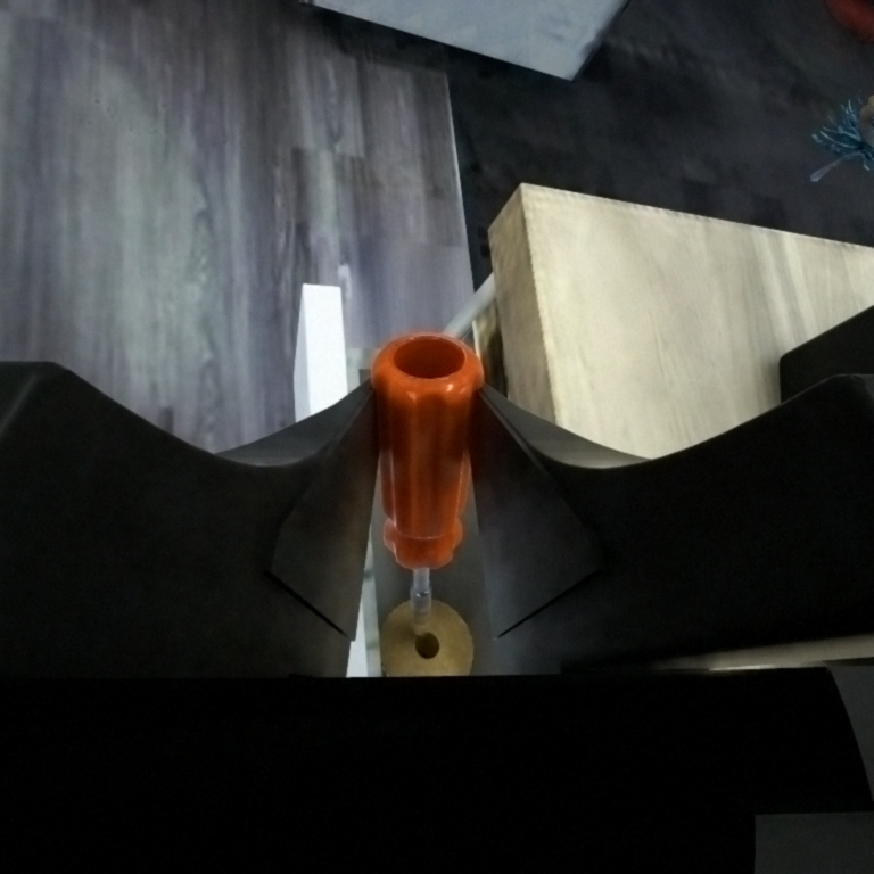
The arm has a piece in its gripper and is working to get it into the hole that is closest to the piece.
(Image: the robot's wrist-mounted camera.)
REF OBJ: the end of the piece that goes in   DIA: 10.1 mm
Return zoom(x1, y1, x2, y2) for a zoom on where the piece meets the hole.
zoom(370, 570, 490, 690)
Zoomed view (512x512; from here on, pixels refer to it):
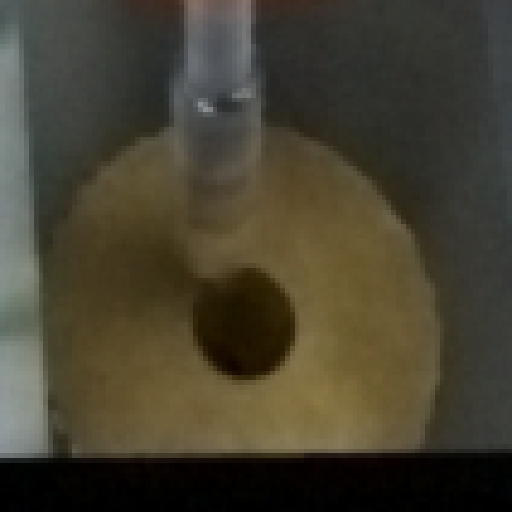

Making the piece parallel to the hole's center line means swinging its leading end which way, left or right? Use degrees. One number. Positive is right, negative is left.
-12

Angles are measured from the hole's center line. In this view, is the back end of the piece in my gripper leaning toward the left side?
Yes

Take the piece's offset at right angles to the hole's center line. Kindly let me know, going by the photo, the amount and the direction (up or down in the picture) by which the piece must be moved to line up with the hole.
Down, 4.3 mm

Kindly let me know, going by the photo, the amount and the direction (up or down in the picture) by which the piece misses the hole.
Up, 4.3 mm
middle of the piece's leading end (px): (212, 278)
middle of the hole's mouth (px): (243, 321)
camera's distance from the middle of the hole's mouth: 27.3 cm
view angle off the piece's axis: 20 deg
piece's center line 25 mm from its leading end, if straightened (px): (256, 203)
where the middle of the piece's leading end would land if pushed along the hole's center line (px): (209, 284)
